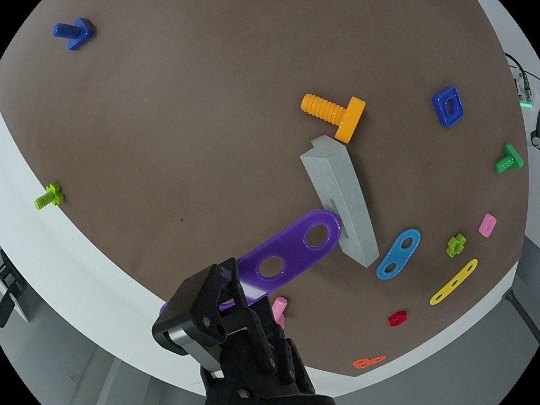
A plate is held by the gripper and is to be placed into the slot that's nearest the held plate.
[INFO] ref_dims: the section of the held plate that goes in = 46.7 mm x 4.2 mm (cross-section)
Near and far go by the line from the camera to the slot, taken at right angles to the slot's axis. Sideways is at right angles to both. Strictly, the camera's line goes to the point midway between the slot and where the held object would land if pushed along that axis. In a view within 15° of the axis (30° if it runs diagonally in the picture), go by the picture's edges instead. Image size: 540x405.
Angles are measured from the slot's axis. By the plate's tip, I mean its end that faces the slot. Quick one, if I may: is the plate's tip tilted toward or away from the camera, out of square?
Toward

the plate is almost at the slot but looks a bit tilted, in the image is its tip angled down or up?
its tip is angled down.
